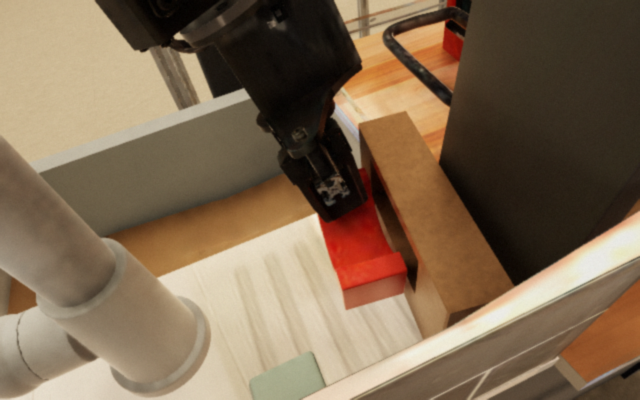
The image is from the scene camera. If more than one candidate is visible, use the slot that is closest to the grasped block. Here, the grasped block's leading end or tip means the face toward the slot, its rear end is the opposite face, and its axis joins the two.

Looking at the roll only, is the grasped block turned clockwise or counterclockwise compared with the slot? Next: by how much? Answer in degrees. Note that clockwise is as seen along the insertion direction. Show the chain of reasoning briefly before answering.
Across its leading end, its midline runs from (364, 182) to (406, 283)
Matched to the slot, that would run from (365, 185) to (406, 280)
So it's rolled about 6° clockwise
=> clockwise, 6°
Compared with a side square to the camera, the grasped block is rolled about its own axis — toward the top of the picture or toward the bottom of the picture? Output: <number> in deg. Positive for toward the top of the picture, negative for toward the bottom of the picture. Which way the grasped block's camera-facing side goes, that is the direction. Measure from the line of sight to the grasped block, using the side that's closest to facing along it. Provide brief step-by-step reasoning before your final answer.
Across its leading end, its midline runs from (364, 182) to (406, 283)
Square to the camera, that would run from (366, 171) to (401, 287)
So it's rolled about 28° toward the top of the picture
=> 28
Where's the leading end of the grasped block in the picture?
(383, 228)
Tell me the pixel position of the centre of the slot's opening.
(391, 223)
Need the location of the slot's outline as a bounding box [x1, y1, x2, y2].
[369, 157, 418, 294]
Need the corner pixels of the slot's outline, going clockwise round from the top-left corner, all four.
(369, 157), (418, 261), (415, 294), (371, 195)
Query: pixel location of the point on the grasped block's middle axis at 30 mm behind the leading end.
(326, 244)
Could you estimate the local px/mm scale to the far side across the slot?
0.4
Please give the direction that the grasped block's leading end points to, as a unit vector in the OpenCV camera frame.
[0.96, -0.27, 0.05]
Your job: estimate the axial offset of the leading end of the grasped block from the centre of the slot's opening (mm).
1.4 mm
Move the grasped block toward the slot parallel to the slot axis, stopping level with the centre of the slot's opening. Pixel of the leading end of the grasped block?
(386, 227)
